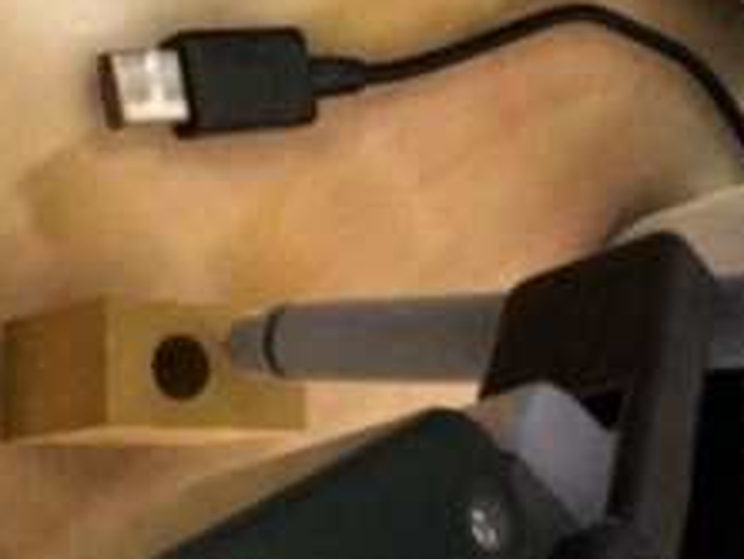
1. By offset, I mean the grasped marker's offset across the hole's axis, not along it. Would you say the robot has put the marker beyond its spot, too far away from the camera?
Yes
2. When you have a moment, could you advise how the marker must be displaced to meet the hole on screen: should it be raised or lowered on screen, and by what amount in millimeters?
Lowered, 2 mm
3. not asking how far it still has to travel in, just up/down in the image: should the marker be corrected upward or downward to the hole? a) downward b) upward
a
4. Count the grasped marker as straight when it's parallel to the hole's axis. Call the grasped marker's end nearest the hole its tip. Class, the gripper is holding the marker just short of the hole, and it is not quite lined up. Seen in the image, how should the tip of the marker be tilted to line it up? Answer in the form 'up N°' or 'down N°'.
down 5.0°
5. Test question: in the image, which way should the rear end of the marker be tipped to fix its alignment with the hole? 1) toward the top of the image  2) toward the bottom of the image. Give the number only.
1
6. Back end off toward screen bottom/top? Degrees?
Toward screen bottom, 5.0°
